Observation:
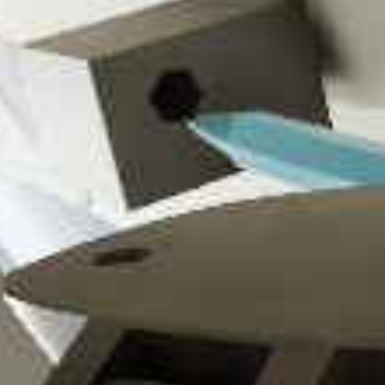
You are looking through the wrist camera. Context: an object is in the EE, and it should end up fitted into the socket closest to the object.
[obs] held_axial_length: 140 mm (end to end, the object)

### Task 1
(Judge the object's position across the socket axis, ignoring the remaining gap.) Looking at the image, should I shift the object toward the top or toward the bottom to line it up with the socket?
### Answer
Shift it toward the top of the image.
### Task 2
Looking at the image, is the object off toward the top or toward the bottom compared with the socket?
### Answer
It's off toward the bottom of the image.
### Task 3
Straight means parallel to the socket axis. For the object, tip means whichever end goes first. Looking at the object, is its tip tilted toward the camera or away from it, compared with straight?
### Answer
toward
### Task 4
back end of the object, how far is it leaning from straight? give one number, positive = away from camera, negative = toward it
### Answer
+13°
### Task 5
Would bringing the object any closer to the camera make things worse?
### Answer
Yes
